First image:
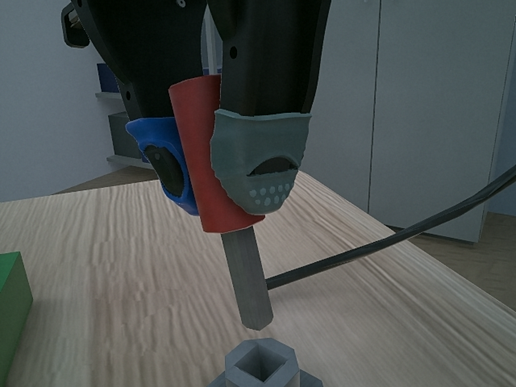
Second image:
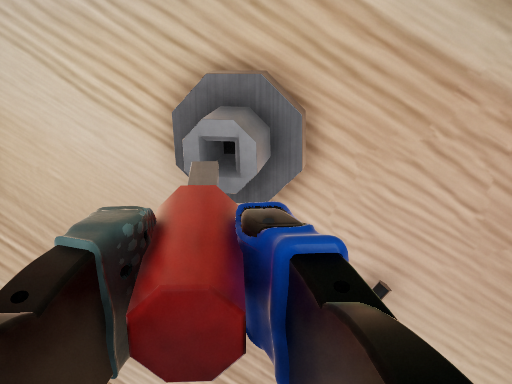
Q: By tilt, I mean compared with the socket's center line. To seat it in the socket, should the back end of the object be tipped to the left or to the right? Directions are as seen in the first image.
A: right

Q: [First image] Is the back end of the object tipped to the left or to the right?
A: left

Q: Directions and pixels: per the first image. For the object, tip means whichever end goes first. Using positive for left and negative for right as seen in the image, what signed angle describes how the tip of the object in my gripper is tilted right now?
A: -10°

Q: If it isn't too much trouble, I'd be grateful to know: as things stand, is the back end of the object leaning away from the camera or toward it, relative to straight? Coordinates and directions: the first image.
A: Away

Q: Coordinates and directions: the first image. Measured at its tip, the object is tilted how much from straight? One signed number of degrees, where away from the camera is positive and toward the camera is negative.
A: -13°
